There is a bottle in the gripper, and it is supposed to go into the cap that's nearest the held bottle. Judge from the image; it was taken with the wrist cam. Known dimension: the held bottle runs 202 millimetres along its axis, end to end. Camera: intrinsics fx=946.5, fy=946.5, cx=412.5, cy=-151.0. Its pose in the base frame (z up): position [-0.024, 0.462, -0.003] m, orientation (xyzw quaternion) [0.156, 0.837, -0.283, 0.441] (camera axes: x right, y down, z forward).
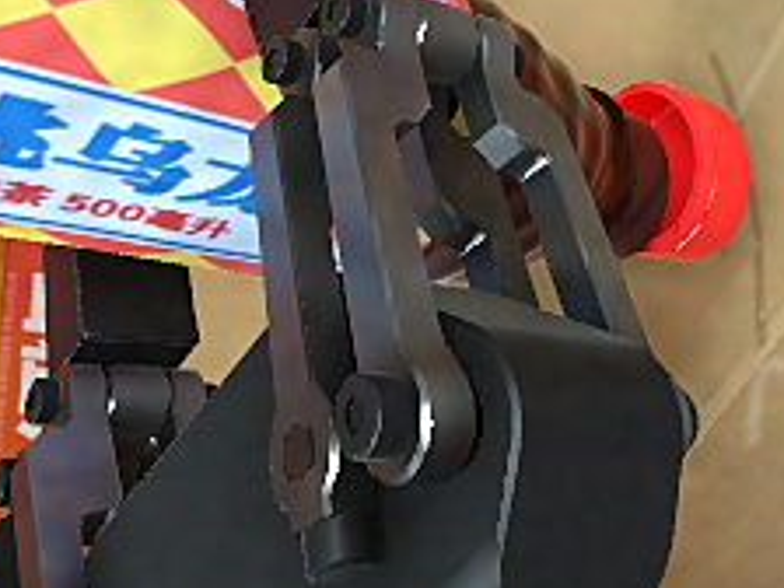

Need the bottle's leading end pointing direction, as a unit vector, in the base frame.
[0.05, 0.01, -1.00]
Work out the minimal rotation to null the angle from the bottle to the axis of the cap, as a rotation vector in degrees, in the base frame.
[-1, 3, 0]
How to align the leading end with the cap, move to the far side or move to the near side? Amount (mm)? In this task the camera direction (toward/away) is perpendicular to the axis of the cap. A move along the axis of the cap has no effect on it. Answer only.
near side, 2 mm
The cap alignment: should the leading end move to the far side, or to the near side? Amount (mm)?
near side, 2 mm
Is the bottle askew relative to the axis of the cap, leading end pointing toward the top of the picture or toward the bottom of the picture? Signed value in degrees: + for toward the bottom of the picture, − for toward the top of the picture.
2
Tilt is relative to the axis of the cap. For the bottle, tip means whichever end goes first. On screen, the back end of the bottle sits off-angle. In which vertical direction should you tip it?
Down
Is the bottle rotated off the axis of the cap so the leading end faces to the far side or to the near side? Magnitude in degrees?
far side, 3 degrees
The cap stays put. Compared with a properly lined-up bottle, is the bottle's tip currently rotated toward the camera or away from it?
The tip is rotated 3° away from the camera.
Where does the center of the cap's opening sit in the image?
(639, 164)
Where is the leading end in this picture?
(613, 183)
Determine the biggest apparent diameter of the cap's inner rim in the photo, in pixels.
150 px
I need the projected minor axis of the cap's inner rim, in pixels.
105 px
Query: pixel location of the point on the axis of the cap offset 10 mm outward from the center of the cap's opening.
(608, 156)
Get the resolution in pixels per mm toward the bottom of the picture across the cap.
4.3
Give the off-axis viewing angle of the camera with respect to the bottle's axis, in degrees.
44 degrees
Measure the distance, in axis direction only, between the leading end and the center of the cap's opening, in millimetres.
5 mm
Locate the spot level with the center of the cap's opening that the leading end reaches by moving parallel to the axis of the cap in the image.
(630, 187)
